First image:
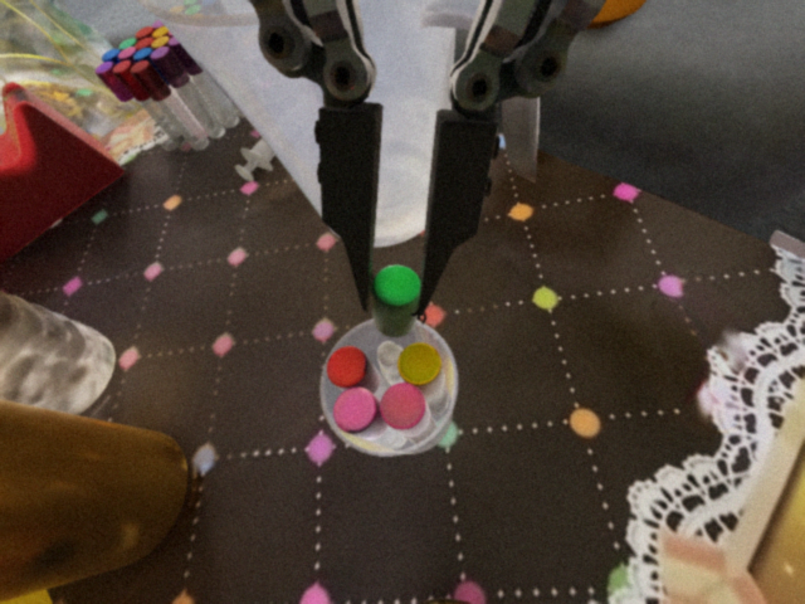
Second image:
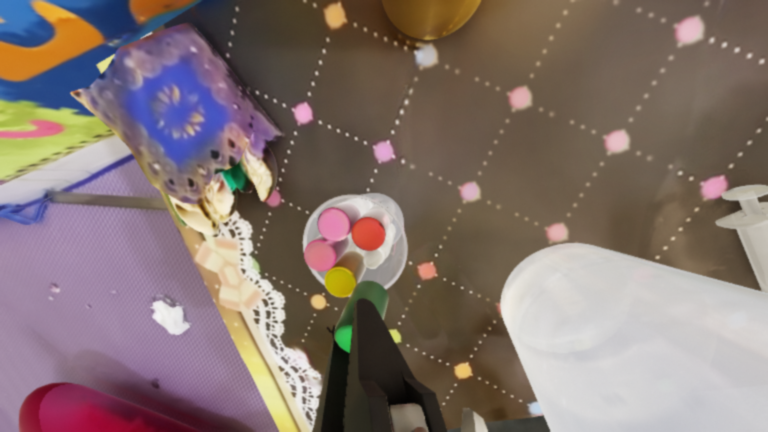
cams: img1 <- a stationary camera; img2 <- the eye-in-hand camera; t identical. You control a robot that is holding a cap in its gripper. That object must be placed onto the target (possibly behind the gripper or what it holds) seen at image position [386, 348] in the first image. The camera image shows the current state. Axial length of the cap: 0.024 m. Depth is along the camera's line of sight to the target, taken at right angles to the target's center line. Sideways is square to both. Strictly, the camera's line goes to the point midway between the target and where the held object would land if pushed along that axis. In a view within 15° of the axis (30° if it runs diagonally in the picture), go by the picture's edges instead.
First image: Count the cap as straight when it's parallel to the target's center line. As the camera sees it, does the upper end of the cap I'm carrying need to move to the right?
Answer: No
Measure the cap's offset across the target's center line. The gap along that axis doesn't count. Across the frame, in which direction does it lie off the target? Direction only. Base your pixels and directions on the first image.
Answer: right
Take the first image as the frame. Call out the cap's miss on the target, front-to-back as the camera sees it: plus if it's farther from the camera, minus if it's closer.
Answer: +3.1 mm
